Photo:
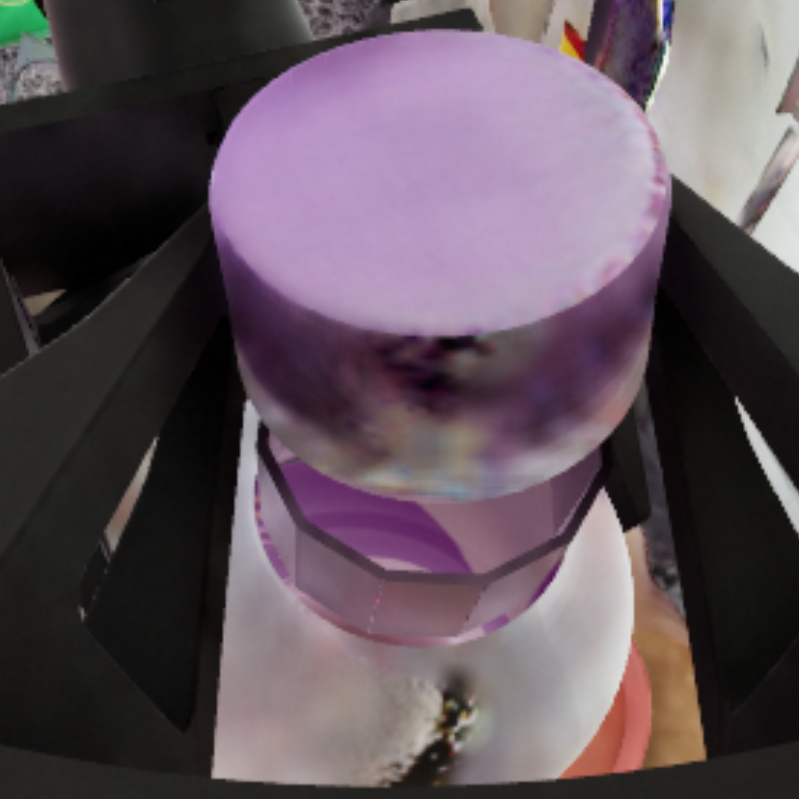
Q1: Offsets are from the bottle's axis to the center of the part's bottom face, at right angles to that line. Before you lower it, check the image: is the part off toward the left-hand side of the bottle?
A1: Yes
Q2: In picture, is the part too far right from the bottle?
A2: No
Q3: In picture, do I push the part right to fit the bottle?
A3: Yes
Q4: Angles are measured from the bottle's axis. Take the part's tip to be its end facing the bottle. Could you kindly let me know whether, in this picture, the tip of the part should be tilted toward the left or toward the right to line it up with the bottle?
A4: The tip should be tilted toward the left.
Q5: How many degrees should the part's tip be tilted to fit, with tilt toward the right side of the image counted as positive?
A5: -8°
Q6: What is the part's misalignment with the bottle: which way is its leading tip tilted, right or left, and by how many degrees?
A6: Right, 8 degrees
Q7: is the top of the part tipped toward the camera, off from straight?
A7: no
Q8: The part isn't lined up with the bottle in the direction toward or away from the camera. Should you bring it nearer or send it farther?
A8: Nearer
